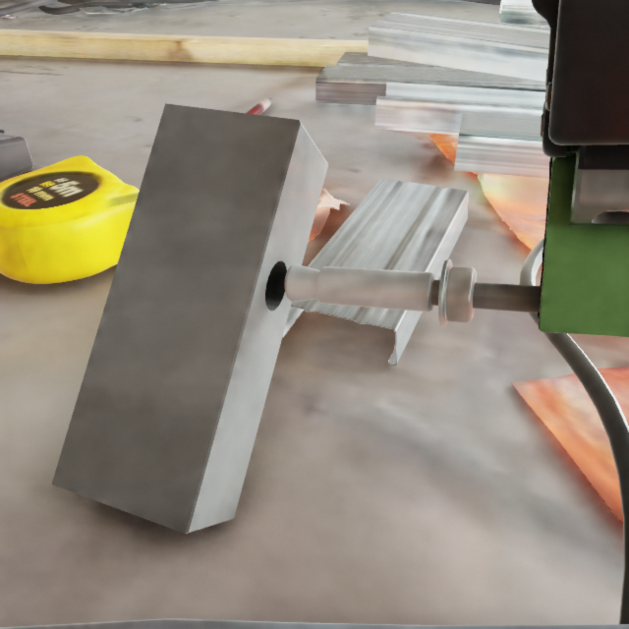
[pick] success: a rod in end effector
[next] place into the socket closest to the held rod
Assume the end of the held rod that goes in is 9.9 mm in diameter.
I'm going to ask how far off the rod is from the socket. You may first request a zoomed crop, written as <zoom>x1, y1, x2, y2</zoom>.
<zoom>250, 160, 450, 360</zoom>
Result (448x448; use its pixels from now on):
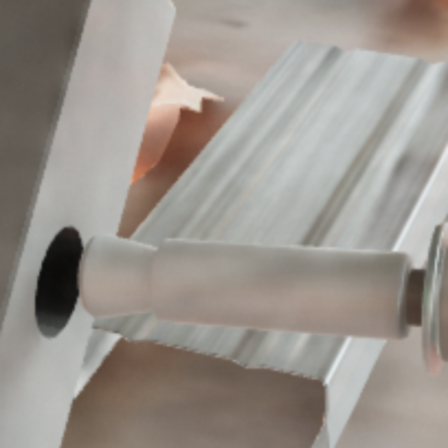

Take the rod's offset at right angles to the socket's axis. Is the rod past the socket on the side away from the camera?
No

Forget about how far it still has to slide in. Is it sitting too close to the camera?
Yes

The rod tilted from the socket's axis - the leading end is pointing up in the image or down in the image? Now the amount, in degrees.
Down, 8 degrees

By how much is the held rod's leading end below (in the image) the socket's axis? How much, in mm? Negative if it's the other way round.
-1.5

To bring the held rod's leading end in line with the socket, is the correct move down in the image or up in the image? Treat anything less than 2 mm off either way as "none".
none

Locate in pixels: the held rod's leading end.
[84, 274]

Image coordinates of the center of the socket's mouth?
[60, 282]

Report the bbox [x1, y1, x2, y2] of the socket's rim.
[35, 226, 83, 338]

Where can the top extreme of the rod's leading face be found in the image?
[88, 234]

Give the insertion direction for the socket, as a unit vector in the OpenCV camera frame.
[-0.92, -0.21, 0.32]

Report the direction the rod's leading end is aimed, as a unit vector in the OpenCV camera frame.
[-0.94, -0.08, 0.32]

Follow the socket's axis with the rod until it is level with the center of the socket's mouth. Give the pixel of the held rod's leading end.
[54, 268]
